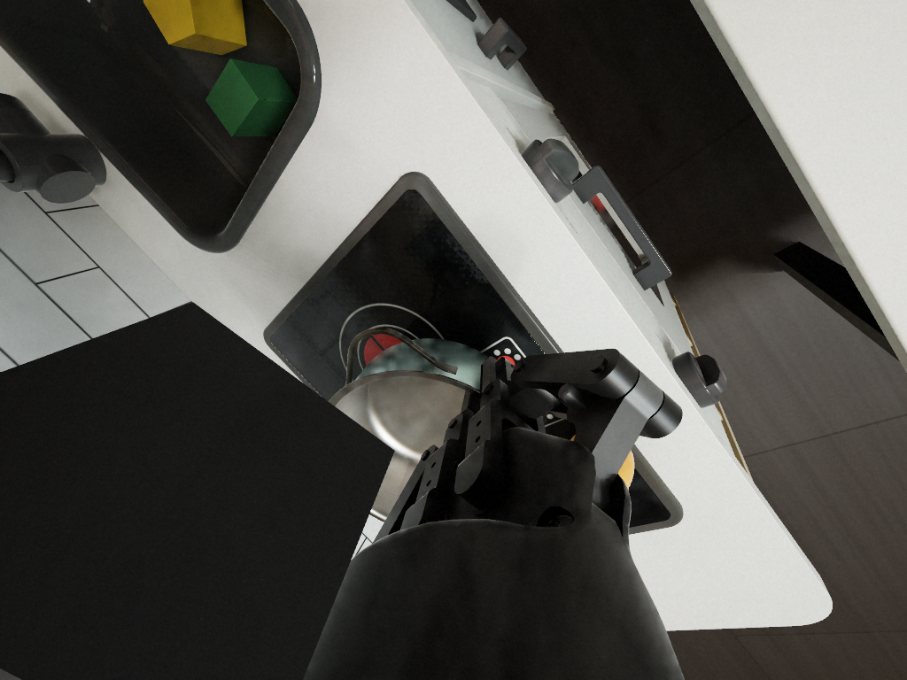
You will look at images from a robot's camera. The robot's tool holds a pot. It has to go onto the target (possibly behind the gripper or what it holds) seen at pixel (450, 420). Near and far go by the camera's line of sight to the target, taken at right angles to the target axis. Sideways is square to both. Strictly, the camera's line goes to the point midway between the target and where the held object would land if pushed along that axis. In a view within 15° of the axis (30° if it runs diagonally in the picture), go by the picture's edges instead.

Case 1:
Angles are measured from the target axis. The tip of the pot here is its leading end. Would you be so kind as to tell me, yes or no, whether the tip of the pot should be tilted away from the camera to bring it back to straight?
No

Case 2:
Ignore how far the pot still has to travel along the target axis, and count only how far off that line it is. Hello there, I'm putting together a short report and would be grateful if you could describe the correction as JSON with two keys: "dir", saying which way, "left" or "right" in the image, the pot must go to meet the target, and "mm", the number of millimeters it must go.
{"dir": "right", "mm": 10.6}

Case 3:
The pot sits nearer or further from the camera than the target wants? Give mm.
Nearer, 20.6 mm.

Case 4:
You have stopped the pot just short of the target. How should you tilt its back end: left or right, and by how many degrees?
Left, 9°

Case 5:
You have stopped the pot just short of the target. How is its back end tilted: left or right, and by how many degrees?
Right, 9°

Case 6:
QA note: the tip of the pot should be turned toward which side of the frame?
Right
